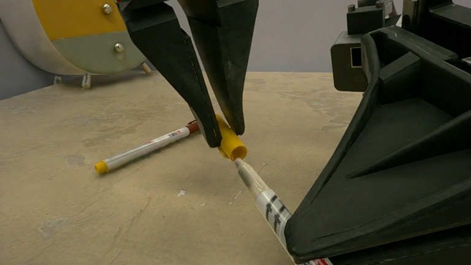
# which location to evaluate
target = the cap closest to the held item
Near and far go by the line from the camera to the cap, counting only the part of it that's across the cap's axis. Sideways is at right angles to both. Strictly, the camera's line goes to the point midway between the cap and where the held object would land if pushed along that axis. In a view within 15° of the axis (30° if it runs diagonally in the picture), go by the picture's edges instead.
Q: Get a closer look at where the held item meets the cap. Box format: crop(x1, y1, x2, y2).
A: crop(200, 110, 300, 210)
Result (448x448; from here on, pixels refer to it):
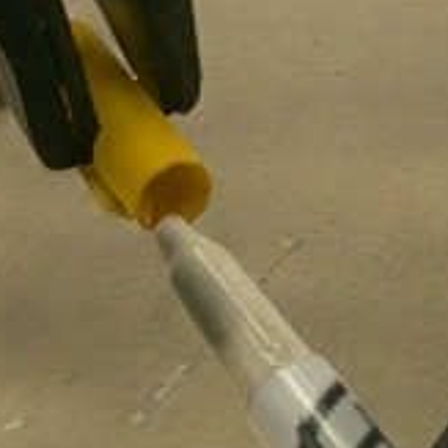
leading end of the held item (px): [154, 209]
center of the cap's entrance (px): [174, 197]
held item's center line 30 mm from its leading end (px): [270, 368]
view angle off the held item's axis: 42 degrees
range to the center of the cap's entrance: 14.3 cm
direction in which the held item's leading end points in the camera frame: [-0.40, -0.46, 0.79]
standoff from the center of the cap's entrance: 0.8 mm
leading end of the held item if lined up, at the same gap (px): [176, 201]
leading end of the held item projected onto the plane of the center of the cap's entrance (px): [152, 206]

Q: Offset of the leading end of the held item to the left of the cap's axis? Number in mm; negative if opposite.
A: 2.8

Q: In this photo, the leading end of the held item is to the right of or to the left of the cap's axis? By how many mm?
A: left, 2.8 mm
